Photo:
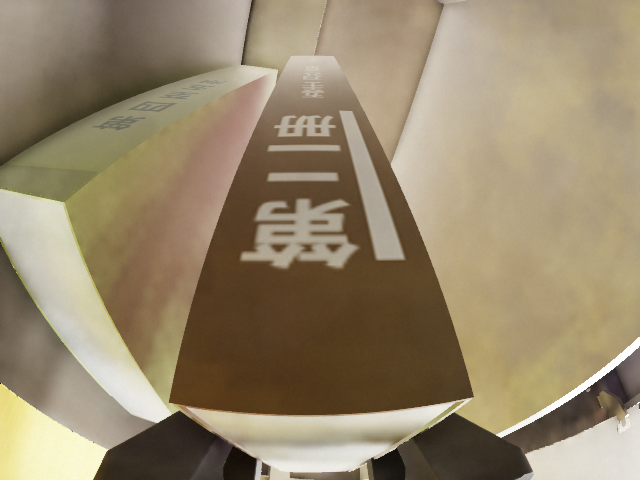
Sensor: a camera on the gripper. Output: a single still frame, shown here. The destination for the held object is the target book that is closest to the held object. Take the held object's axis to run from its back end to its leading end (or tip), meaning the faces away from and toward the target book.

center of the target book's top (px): (231, 205)
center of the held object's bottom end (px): (280, 219)
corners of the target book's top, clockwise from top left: (65, 201), (278, 68), (257, 207), (186, 439)
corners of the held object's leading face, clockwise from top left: (289, 55), (294, 199), (283, 472), (157, 418)
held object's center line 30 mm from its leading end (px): (329, 218)
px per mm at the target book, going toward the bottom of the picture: 1.4
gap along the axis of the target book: 36.8 mm
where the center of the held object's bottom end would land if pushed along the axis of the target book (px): (222, 208)
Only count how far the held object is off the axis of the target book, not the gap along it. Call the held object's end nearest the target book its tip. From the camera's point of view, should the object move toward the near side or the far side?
Toward the far side.
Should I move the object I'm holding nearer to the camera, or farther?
I should move it farther.
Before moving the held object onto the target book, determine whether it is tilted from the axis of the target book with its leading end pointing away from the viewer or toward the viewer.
away
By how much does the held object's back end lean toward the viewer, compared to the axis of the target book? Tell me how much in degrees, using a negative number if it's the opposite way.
+4
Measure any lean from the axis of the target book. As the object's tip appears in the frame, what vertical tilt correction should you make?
Tip tilted up
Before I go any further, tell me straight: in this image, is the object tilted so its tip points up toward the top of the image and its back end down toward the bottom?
No
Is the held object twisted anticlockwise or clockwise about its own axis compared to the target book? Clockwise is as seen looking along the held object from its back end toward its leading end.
anticlockwise
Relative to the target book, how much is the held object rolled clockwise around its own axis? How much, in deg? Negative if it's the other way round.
-6
